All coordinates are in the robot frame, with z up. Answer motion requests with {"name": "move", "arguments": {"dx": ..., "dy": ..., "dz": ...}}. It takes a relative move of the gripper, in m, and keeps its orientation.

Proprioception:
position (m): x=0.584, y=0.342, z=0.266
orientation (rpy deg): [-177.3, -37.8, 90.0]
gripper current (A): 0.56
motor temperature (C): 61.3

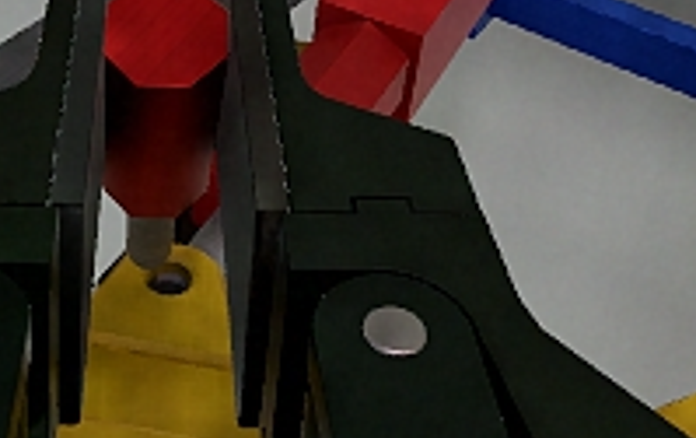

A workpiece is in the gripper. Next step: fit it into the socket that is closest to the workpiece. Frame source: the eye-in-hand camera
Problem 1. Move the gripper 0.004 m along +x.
{"name": "move", "arguments": {"dx": 0.004, "dy": 0.000, "dz": 0.000}}
